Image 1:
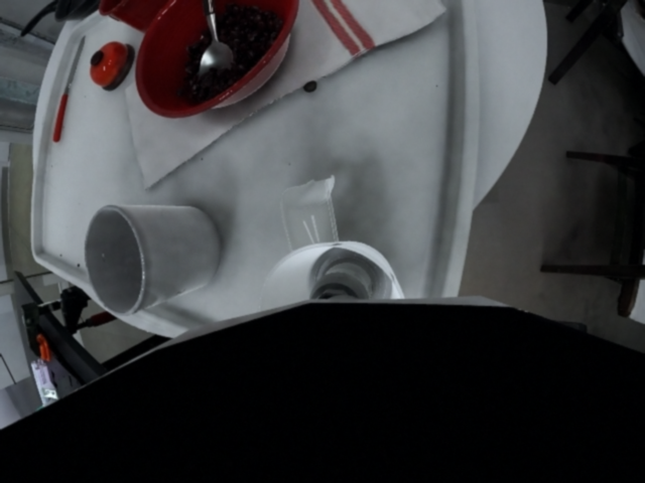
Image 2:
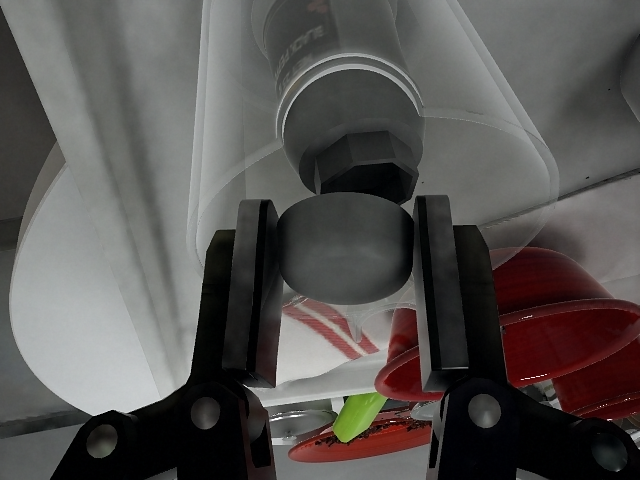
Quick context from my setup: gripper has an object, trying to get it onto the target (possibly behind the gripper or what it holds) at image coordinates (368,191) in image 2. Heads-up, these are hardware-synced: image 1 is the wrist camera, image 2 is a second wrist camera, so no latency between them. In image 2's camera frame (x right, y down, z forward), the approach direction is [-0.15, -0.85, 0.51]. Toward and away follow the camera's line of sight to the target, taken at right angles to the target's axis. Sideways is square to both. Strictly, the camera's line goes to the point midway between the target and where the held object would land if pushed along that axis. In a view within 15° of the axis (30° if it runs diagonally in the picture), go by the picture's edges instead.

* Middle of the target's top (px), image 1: (332, 312)
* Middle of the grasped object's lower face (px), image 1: (342, 323)
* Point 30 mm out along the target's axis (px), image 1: (320, 333)
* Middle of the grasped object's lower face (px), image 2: (345, 233)
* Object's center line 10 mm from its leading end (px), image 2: (345, 273)
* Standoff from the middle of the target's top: 0.0115 m
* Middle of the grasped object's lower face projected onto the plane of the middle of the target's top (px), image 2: (336, 192)
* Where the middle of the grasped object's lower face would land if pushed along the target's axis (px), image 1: (345, 315)
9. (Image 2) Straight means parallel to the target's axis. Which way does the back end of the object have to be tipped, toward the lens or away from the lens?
Away from the lens
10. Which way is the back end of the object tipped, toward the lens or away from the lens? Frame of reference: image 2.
Toward the lens
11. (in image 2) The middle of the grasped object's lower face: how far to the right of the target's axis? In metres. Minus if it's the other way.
-0.0073
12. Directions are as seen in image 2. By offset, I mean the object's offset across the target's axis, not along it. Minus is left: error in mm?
-7.3 mm
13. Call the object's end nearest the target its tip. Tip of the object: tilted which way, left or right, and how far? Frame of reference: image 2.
10° to the right
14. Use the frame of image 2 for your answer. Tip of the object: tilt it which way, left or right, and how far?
10° to the left
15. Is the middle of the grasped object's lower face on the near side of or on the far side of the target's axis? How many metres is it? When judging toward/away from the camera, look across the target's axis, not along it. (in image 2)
Near side, 0.0026 m
